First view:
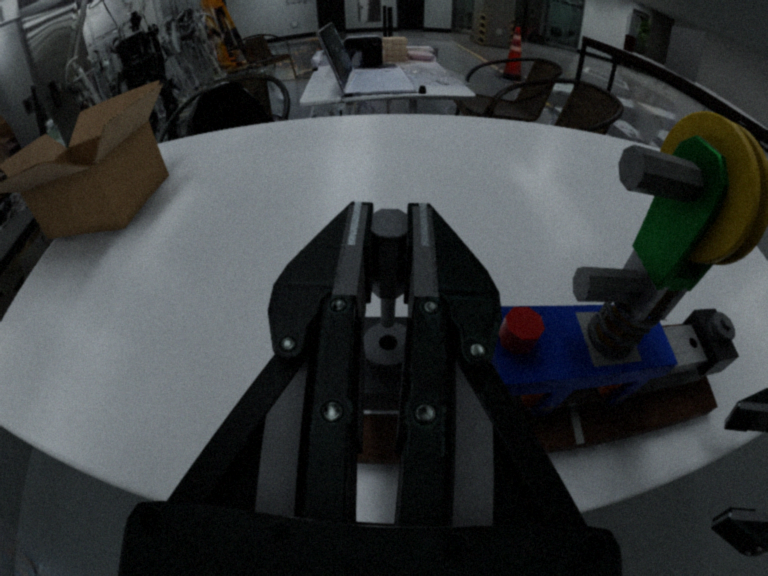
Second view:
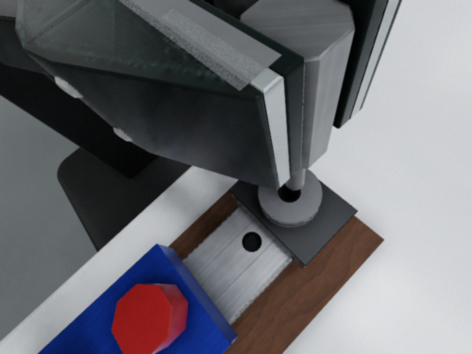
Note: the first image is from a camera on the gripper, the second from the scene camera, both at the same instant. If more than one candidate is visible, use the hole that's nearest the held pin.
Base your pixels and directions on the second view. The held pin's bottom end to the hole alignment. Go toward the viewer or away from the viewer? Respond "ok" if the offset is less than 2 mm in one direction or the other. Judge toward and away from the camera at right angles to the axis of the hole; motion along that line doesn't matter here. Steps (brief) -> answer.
The second view: leading end at [294, 182], hole at [289, 191]
The first view: leading end at [387, 323], hole at [388, 342]
Let g be the gap along the axis, d the offset away from the second view's camera, and s the offset to the right in the second view
s ≈ 1.7 mm
In the second view it looks 3.0 mm out along the axis: 0.33 g + 0.94 d - 0.02 s = 3.0
In the first view it looks 8.4 mm out along the axis: 0.53 g - 0.52 d + 0.67 s = 8.4
Solving: g = 12.5 mm, d = -1.2 mm
Answer: ok
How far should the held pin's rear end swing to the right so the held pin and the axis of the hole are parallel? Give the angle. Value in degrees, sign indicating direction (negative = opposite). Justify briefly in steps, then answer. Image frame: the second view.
Leading end at [294, 182]
50 mm back along its center line: [292, 58]
If it were straight, that would be at [305, 57]
The difference has a component of 12.7 px to the left
At about 7.03 px/mm, that's 12.7 / 7.03 = 1.8 mm
Its rear end leans asin(1.8 / 50) = 2° that way, so its leading end points to the right
Answer: 2
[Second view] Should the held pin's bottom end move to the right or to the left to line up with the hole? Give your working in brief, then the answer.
Leading end at [294, 182], hole at [289, 191]
Gap along the axis ≈ 12.6 mm
Pushed straight in, it lands at [293, 195]
Its miss has a component of 4.5 px to the right
Scale that way ≈ 2.71 px/mm
Offset = 4.5 / 2.71 = 1.7 mm
Answer: left
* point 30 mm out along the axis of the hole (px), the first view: [387, 301]
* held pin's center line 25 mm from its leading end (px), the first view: [388, 286]
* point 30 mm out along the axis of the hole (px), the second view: [290, 154]
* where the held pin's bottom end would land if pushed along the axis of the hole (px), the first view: [387, 338]
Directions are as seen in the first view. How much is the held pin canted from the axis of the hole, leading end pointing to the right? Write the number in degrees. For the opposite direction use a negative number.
-1
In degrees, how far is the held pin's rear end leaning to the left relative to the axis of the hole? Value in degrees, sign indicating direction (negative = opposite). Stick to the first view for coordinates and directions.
-1
